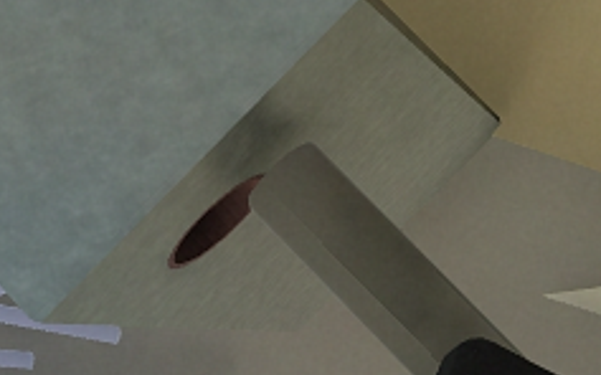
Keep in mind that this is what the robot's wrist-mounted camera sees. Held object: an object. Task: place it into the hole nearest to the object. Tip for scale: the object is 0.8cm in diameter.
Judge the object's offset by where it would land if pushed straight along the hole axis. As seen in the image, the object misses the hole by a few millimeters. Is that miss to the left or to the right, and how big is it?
To the right, 6.9 mm
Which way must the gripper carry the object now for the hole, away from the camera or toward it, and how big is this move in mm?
Away from the camera, 5.6 mm.
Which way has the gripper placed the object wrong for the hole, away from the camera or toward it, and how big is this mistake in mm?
Toward the camera, 5.6 mm.
